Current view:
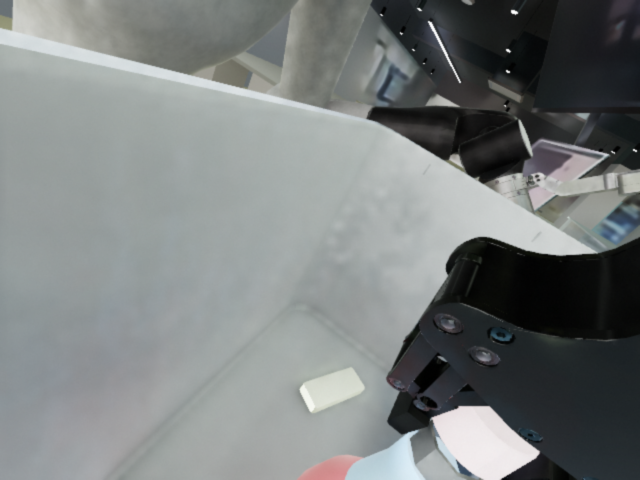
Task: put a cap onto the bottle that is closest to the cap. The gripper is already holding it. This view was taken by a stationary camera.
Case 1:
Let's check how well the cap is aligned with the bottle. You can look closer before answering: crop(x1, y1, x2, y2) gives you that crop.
crop(380, 340, 520, 480)
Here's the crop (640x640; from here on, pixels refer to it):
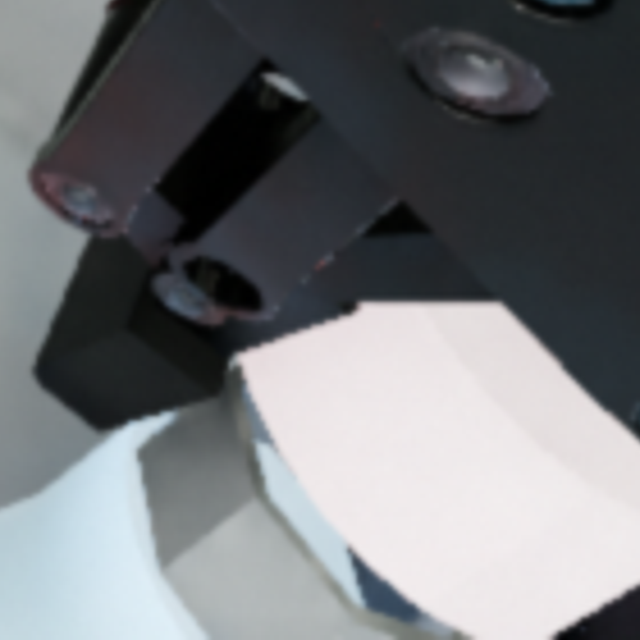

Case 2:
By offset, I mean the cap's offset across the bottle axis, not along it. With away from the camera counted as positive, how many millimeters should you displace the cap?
3.3 mm

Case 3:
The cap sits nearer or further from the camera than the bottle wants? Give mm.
Nearer, 3.3 mm.

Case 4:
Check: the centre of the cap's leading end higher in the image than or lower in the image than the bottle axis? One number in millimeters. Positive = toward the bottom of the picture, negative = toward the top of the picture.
-1.8

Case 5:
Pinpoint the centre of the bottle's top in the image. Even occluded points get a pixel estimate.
[357, 480]

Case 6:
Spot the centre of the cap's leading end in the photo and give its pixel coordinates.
[396, 414]

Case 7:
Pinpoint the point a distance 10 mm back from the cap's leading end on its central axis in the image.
[486, 347]

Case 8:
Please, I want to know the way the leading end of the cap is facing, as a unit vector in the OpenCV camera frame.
[-0.45, 0.77, 0.45]

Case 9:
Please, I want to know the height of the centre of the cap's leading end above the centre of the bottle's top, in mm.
9.1

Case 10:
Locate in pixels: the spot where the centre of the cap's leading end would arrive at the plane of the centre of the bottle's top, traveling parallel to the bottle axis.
[321, 472]

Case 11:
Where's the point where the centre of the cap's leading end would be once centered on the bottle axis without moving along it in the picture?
[433, 423]
